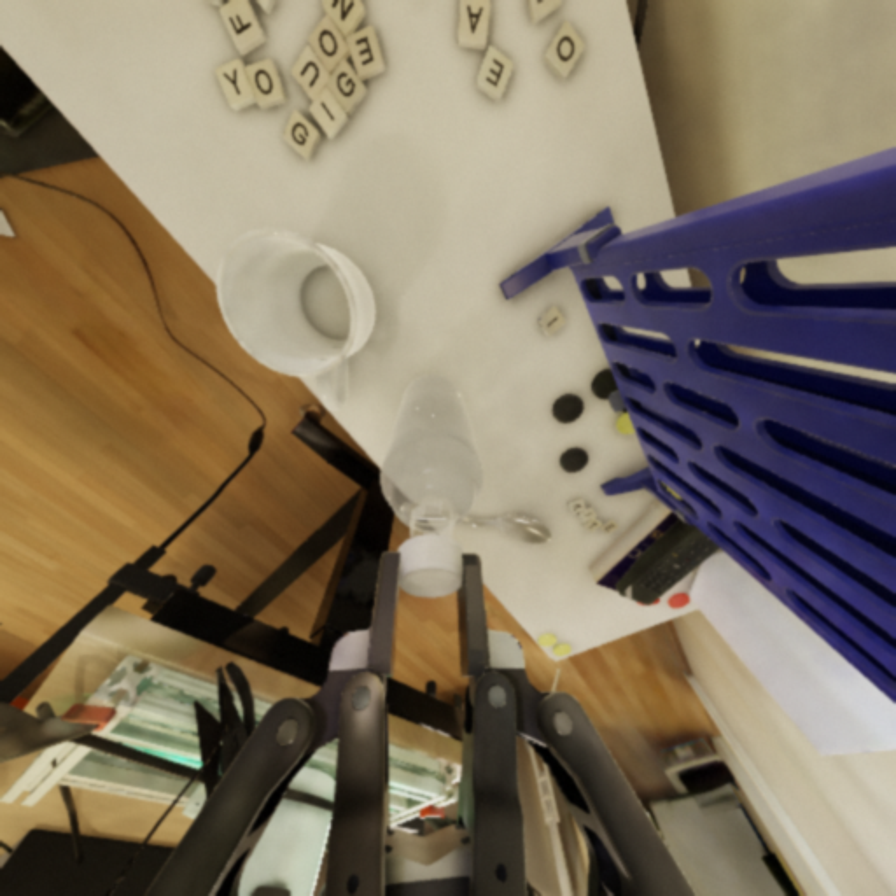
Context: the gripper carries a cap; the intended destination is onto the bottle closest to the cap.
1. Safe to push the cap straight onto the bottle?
Not yet. Swing the cap's rear end 13° toward the camera, pivoting on its leading end. Shift the cap 4.4 mm away from the camera. Then guide it straight on.
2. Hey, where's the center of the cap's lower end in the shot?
x=431, y=553
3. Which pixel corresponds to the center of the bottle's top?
x=431, y=530
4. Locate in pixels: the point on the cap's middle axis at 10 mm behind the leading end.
x=430, y=576
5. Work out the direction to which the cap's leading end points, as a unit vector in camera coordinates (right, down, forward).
[-0.03, -0.64, 0.76]
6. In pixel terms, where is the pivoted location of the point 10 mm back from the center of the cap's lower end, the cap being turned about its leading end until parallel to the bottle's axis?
x=430, y=572
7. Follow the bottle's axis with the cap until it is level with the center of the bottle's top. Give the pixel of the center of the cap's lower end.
x=431, y=523
